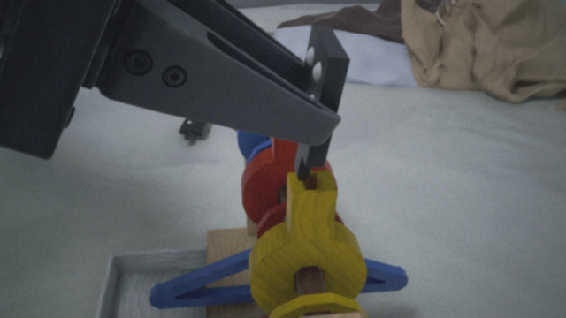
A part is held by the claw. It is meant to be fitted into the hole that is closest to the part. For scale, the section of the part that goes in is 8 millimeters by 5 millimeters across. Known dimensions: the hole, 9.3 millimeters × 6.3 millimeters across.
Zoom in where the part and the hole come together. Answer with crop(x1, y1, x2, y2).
crop(250, 110, 350, 210)
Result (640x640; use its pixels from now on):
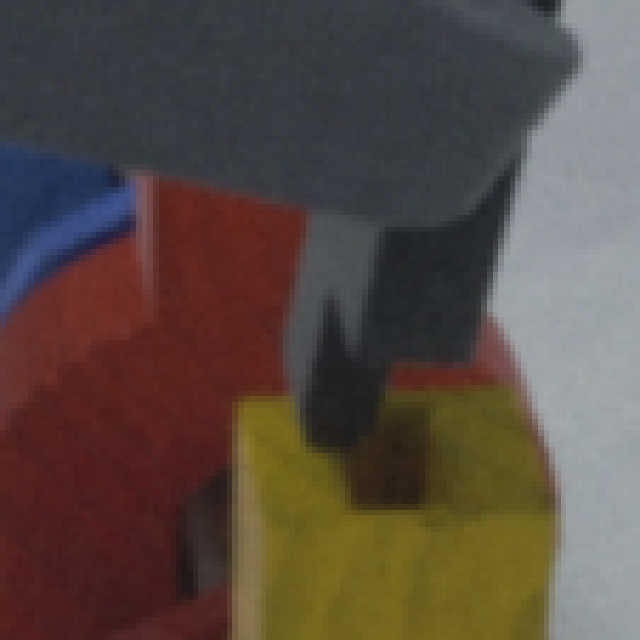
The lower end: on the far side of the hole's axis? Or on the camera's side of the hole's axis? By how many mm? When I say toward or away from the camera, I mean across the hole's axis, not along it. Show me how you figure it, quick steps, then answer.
Lower end at (322, 425), hole at (394, 455)
Gap along the axis ≈ 1.2 mm
Pushed straight in, it lands at (321, 441)
Its miss has a component of 10.1 px away from the camera
Scale that way ≈ 9.5 px/mm
Offset = 10.1 / 9.5 = 1.1 mm
=> Far side, 1.1 mm
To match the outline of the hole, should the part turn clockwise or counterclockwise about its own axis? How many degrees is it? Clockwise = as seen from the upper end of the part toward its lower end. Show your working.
Across its lower end, its midline runs from (290, 423) to (353, 426)
Matched to the hole, that would run from (290, 423) to (353, 427)
So it's rolled about 1° counterclockwise
=> Clockwise, 1 deg
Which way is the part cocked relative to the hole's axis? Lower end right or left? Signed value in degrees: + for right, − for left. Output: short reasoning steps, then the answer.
Lower end at (322, 425)
10 mm back along its center line: (351, 292)
If it were straight, that would be at (327, 290)
The difference has a component of 23.3 px right
At about 16.57 px/mm, that's 23.3 / 16.57 = 1.4 mm
Its upper end leans asin(1.4 / 10) = 8° that way, so its lower end points left
=> -8
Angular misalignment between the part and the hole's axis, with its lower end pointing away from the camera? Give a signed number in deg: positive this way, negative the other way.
-1
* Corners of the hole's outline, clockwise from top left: (325, 411), (436, 405), (465, 500), (350, 507)
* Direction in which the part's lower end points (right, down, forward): [-0.15, 0.82, 0.55]
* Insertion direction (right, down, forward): [-0.01, 0.83, 0.56]
